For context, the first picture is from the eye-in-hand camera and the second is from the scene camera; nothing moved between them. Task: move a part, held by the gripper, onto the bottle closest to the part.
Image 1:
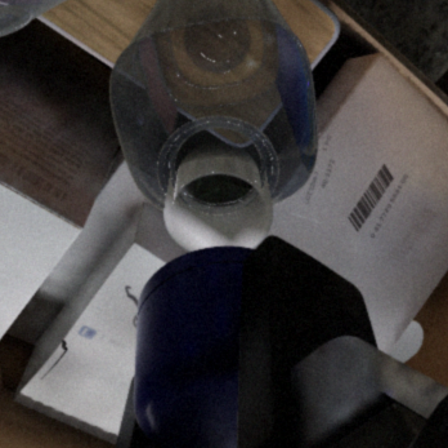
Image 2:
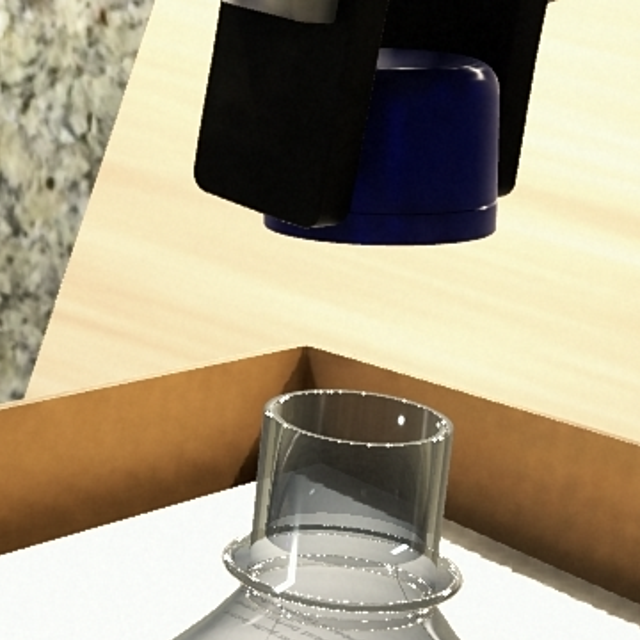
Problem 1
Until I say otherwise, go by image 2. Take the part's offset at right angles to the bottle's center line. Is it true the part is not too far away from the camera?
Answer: No
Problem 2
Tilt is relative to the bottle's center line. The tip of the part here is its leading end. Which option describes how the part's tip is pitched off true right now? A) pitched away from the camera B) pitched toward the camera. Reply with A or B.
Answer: B
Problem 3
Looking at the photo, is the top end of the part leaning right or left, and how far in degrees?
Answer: Left, 5°
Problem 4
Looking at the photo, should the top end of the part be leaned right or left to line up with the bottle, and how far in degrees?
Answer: Right, 5°
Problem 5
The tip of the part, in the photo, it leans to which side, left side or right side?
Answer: right
